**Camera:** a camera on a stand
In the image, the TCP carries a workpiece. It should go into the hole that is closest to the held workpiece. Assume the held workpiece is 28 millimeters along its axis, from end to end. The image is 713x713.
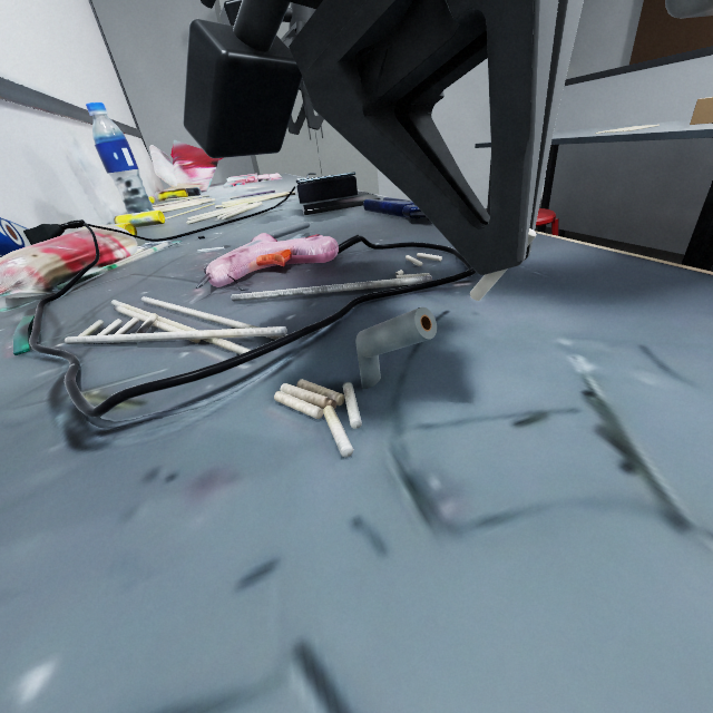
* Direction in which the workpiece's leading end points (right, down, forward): [-0.35, 0.58, 0.74]
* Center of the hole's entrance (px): (426, 323)

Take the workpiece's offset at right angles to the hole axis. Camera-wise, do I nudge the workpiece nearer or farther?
nearer
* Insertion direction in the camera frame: [-0.62, 0.20, 0.76]
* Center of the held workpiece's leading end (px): (474, 296)
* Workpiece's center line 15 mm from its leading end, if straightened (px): (514, 281)
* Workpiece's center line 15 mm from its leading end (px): (502, 264)

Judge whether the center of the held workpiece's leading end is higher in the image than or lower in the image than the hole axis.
Higher

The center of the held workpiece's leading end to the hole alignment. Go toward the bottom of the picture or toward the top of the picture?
Down

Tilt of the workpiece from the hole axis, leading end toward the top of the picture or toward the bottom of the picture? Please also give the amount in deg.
Down, 27°

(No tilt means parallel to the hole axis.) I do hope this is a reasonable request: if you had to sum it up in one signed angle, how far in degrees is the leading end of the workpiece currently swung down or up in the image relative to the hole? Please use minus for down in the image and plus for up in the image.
-27°
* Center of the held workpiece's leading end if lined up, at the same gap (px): (475, 305)
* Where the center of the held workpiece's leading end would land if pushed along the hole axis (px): (425, 315)

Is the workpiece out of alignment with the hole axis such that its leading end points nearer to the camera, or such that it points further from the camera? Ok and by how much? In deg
Further, 4°
